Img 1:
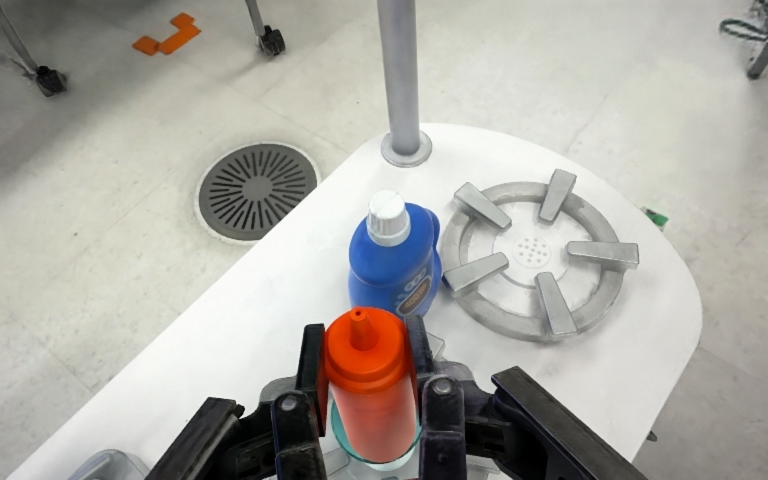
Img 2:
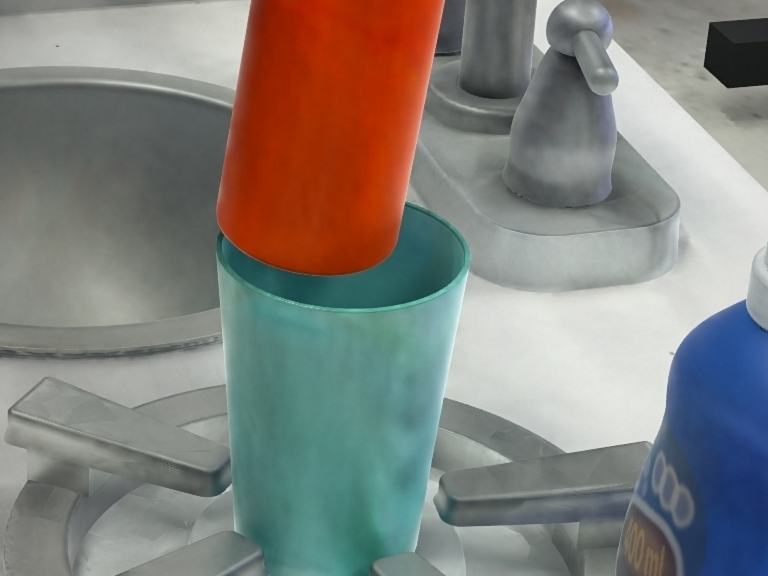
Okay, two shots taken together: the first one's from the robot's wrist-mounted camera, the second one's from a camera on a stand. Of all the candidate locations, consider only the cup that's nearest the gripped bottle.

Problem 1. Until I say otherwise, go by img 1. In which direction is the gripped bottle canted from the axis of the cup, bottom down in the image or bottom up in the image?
down

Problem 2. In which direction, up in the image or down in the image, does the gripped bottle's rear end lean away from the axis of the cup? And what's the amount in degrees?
up, 7 deg

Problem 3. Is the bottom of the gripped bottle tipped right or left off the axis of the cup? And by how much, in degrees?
0 deg

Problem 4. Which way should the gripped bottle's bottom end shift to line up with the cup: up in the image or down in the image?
up

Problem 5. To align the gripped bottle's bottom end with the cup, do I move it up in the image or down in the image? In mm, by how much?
up, 7.4 mm
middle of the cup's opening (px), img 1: (377, 413)
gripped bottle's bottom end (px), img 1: (381, 426)
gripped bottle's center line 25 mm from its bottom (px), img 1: (377, 408)
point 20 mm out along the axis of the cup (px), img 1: (374, 403)
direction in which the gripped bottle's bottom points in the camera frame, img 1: [0.06, 0.62, 0.78]
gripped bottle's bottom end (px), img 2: (306, 228)
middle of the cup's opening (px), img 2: (343, 248)
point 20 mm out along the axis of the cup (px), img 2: (349, 153)
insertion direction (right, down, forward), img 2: [-0.06, 0.87, 0.48]
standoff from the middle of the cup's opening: 2.8 mm
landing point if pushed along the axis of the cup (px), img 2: (305, 241)
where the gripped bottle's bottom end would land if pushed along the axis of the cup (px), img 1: (381, 428)
